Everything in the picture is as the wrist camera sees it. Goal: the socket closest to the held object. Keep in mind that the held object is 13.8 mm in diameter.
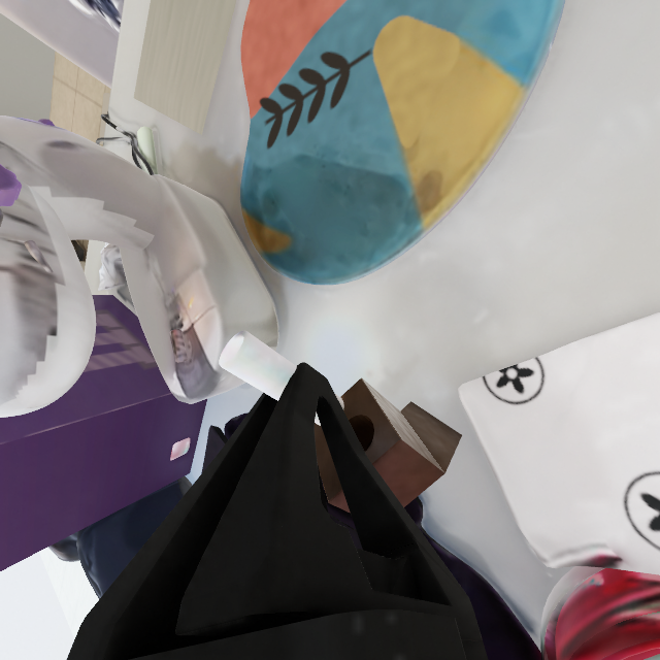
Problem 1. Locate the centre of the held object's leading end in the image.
(331, 411)

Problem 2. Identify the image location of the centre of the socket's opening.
(355, 435)

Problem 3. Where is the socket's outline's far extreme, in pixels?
(342, 426)

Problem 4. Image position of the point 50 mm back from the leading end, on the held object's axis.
(232, 347)

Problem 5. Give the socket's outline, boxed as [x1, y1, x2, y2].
[338, 415, 374, 458]

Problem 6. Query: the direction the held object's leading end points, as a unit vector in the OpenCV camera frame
[0.64, 0.56, 0.53]

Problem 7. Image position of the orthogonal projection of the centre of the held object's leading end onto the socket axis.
(329, 417)

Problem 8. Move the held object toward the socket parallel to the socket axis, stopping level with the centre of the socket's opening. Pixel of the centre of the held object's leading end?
(357, 430)

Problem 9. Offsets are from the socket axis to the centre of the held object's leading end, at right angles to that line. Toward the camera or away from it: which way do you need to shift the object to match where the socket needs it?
Toward

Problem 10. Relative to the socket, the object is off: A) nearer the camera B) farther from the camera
B
